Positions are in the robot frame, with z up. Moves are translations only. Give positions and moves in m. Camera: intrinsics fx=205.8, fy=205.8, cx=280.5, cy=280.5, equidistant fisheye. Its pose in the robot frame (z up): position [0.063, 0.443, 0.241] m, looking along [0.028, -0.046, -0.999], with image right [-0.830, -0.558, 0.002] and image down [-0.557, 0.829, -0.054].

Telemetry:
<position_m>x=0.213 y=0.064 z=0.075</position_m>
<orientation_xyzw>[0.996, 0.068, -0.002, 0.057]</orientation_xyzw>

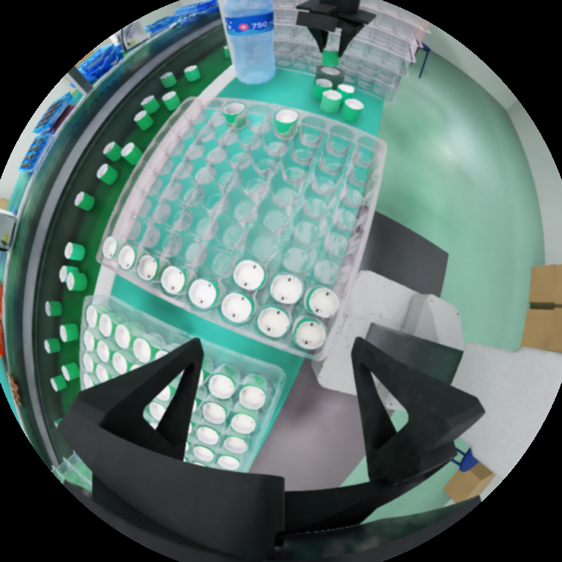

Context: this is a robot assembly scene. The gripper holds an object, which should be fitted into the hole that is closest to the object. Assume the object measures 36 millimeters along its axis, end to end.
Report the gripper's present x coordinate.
0.213
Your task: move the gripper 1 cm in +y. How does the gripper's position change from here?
x=0.000 y=0.010 z=0.000
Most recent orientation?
[0.996, 0.068, -0.002, 0.057]
